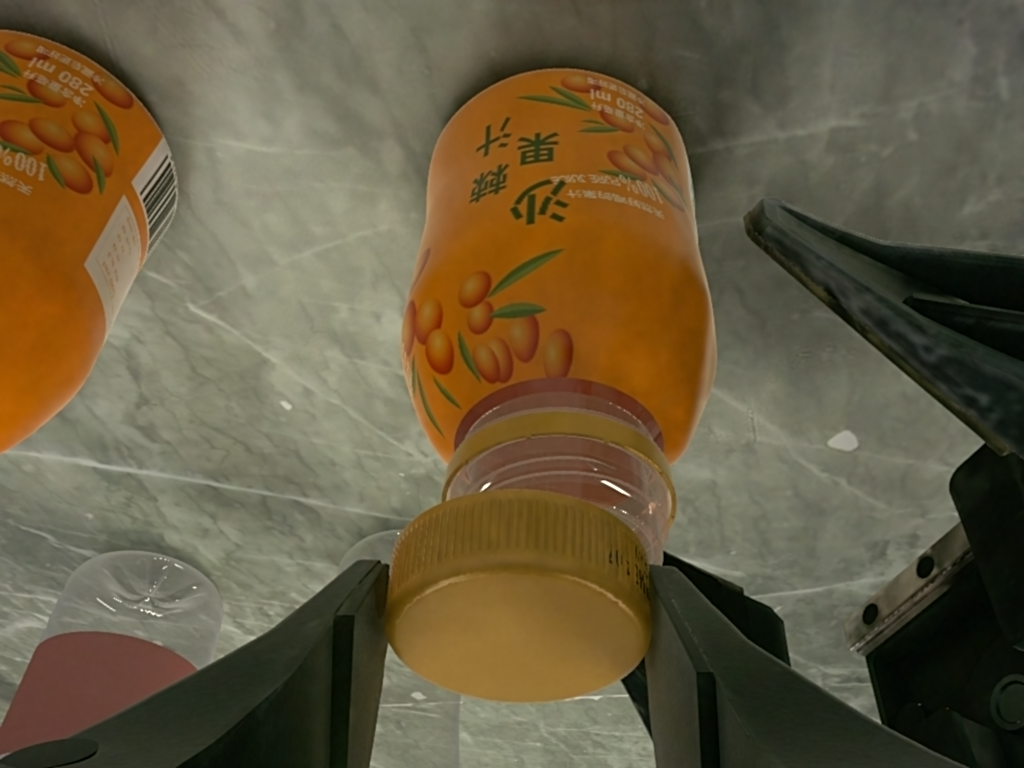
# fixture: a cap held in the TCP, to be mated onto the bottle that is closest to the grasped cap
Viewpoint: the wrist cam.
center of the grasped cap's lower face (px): x=519, y=570
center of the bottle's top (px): x=558, y=561
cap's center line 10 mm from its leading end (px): x=517, y=626
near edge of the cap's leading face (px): x=519, y=488
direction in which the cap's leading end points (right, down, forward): [0.04, -0.69, 0.72]
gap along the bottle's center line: 4.5 mm
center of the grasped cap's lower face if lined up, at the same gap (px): x=558, y=585
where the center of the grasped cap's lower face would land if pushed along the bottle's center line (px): x=520, y=546
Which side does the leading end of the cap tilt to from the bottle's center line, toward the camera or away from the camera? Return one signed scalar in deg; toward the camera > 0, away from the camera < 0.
-1.0
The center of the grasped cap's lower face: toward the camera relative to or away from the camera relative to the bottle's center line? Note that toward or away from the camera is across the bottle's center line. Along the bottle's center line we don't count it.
toward
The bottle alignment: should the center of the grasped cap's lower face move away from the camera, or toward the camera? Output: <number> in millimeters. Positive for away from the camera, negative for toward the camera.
4.1
